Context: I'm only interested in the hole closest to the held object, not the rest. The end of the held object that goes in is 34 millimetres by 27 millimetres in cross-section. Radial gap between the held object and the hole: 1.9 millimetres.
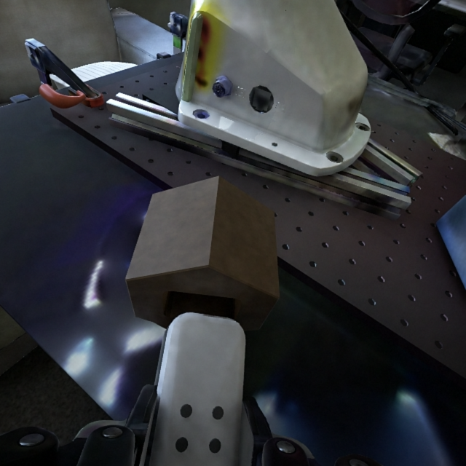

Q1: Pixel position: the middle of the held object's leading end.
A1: (205, 318)

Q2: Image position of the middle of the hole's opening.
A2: (200, 308)

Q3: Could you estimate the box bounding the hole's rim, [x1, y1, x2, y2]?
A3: [161, 289, 243, 324]

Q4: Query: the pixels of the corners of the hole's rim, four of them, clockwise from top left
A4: (161, 289), (243, 299), (233, 324), (163, 316)

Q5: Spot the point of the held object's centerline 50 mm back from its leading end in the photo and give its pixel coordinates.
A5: (189, 450)

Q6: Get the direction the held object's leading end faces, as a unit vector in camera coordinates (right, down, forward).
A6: [0.08, -0.88, 0.47]

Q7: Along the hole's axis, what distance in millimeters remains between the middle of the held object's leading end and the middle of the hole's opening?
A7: 7.6 mm

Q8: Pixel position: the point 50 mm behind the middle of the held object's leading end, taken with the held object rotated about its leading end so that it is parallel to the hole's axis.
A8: (190, 453)

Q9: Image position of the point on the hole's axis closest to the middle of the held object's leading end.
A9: (199, 323)

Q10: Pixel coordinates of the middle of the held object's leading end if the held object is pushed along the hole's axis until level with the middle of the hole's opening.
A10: (207, 303)

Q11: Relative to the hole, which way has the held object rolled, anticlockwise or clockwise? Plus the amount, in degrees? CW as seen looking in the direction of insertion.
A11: Clockwise, 10°

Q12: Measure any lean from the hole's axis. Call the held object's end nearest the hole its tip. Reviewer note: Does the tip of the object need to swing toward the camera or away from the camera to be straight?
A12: The tip needs to swing 11° away from the camera.

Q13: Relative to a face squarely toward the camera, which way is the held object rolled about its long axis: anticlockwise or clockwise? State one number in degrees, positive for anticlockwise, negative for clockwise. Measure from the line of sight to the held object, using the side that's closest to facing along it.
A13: -12

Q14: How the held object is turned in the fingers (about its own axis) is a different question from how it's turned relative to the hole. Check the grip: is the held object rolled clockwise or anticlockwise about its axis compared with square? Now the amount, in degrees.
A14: Clockwise, 10°

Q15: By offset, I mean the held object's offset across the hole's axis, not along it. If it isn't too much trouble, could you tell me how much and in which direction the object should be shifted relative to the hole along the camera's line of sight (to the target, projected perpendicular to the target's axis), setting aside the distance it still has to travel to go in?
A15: 6.3 mm away from the camera

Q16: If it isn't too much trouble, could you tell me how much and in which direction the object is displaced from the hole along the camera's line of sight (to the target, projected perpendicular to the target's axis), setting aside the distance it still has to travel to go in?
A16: 6.3 mm toward the camera
